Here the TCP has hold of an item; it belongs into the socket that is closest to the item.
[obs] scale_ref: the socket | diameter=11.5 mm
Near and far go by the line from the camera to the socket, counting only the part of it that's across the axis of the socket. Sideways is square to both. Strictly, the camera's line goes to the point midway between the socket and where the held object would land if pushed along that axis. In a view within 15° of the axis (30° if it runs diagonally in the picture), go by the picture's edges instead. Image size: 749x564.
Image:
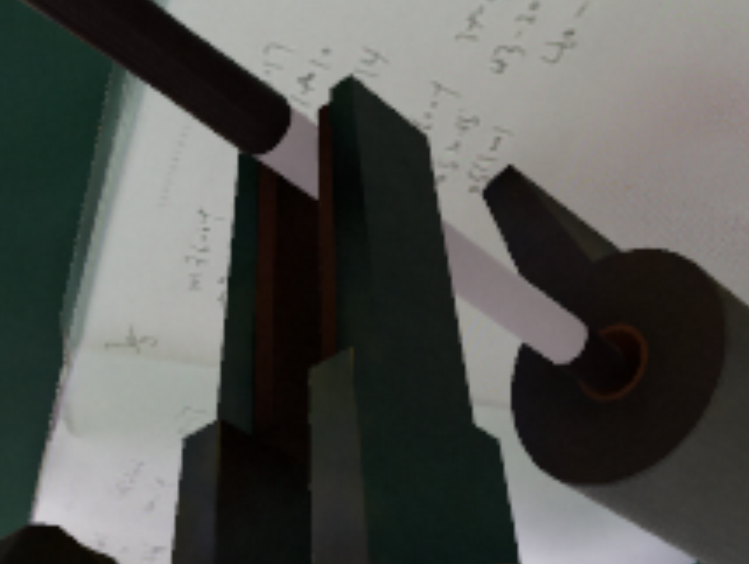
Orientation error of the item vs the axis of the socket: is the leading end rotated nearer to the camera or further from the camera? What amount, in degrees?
1 deg further
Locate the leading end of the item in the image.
[606, 370]
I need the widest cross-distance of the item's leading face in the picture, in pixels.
49
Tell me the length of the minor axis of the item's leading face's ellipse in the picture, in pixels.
38
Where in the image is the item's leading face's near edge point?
[622, 381]
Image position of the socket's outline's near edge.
[634, 377]
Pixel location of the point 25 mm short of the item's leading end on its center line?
[518, 306]
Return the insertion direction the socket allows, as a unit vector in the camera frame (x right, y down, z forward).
[0.69, 0.46, 0.56]
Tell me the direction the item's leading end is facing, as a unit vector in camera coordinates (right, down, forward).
[0.67, 0.47, 0.58]
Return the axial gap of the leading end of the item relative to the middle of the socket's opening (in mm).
0.2
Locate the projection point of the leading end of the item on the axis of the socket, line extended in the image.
[611, 361]
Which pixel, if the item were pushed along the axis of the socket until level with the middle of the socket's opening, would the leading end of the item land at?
[607, 370]
